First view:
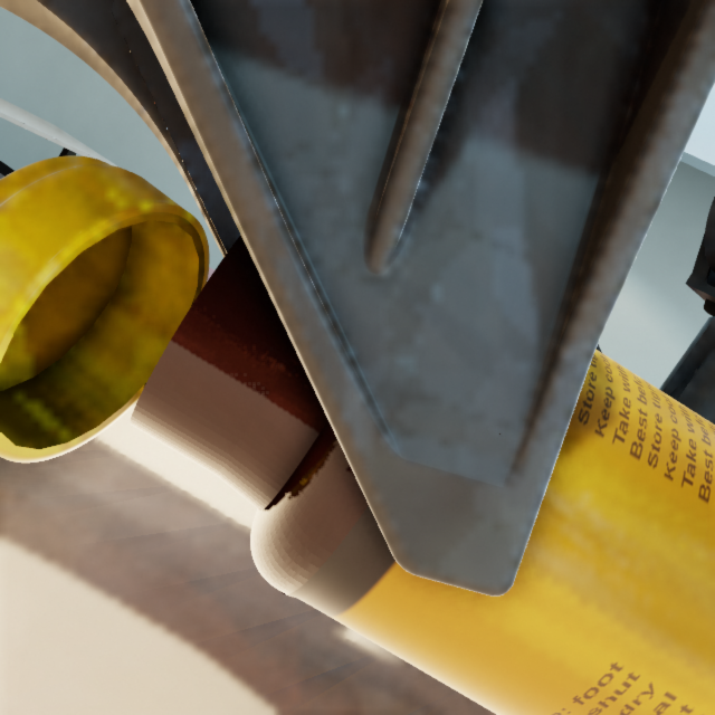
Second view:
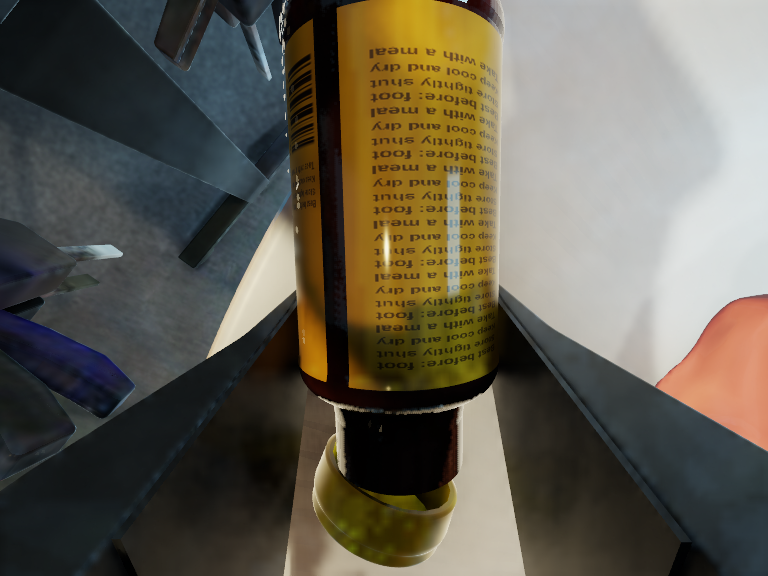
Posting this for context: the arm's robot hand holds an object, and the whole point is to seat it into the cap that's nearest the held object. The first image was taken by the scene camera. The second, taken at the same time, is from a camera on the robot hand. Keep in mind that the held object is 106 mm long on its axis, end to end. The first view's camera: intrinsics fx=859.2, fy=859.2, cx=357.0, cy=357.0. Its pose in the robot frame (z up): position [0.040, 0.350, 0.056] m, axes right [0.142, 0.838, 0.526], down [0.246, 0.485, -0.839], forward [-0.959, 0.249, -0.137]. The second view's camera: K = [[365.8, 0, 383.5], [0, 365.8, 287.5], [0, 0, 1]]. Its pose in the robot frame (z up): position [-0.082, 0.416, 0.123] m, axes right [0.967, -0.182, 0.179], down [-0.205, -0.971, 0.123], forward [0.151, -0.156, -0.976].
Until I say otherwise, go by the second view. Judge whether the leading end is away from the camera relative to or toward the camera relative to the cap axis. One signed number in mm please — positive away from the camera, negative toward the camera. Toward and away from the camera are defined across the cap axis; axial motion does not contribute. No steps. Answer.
-9

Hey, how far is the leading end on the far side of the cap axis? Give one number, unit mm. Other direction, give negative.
-9
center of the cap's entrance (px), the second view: [391, 465]
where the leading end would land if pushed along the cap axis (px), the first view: [151, 283]
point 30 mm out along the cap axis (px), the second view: [426, 370]
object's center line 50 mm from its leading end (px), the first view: [514, 511]
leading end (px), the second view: [399, 453]
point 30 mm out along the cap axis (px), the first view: [280, 469]
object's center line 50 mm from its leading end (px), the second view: [396, 264]

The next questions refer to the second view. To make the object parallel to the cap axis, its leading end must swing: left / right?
left

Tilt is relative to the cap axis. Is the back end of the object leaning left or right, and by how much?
Left, 19°
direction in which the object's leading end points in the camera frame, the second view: [0.02, 0.99, 0.12]
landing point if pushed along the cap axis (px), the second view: [388, 483]
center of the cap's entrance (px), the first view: [106, 338]
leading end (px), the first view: [199, 317]

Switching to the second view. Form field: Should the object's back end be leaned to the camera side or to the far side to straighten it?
The back end should be leaned 8° to the far side.

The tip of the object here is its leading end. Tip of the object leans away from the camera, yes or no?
Yes
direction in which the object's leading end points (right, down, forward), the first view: [-0.85, -0.53, -0.09]

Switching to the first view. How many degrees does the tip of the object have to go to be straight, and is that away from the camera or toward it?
20°, away from the camera

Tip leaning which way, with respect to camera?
Toward the camera.

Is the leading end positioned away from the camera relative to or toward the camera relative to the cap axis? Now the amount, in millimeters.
0 mm

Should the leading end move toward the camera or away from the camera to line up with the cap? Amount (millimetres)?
0 mm
